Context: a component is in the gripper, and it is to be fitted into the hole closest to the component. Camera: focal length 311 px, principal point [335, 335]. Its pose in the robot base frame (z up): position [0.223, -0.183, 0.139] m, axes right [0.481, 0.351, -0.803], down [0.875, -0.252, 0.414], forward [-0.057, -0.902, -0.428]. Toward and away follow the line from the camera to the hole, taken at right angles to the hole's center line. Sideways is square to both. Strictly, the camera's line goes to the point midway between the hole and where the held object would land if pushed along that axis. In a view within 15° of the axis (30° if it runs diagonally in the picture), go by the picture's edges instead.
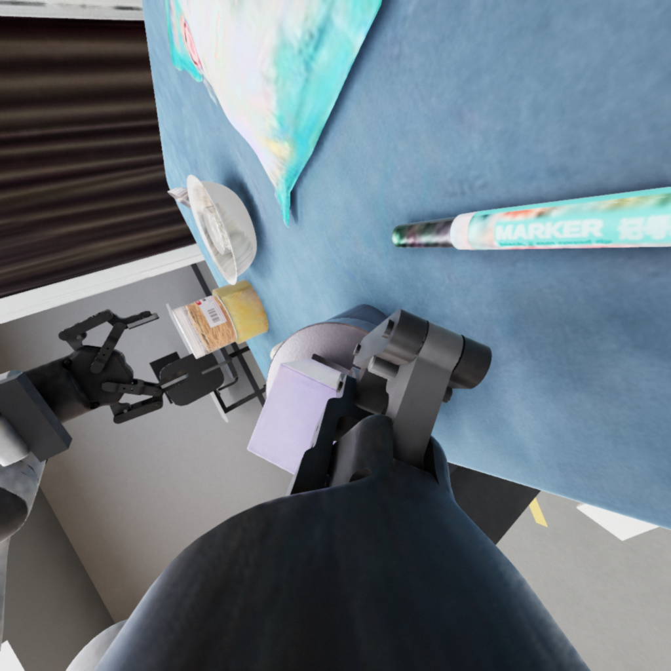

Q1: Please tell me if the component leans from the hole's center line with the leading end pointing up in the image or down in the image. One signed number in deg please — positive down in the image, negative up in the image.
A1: 1
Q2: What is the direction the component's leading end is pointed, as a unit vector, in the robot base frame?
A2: [0.07, -0.80, -0.59]
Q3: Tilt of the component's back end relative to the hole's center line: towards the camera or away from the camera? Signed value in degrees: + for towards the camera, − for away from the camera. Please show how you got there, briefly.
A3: If it were straight, the component would be seen about 31° from end-on
It's seen about 19° from end-on
Its back end leans 31 - 19 = 12° towards the camera, so its leading end points away from the camera
So: 12
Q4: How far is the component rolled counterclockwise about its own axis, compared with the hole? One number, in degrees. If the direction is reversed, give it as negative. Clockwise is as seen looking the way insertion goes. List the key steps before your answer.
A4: Across its leading end, its midline runs from [295, 391] to [362, 424]
Matched to the hole, that would run from [295, 391] to [362, 424]
So it's rolled about 0°
So: 0
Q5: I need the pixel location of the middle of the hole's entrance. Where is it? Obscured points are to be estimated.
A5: [333, 402]
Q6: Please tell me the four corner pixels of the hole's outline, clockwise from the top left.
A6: [313, 352], [381, 385], [353, 451], [292, 416]
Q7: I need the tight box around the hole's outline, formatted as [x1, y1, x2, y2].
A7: [292, 352, 381, 451]
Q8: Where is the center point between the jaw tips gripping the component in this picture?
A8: [337, 430]
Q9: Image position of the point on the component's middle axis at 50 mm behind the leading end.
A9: [303, 427]
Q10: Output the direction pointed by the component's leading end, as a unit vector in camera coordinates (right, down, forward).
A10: [0.23, 0.02, 0.97]
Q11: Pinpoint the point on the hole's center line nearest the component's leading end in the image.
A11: [328, 406]
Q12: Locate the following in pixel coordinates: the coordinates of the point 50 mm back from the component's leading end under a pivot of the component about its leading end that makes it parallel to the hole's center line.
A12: [291, 441]
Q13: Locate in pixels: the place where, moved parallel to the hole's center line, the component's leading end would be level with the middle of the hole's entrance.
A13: [333, 402]
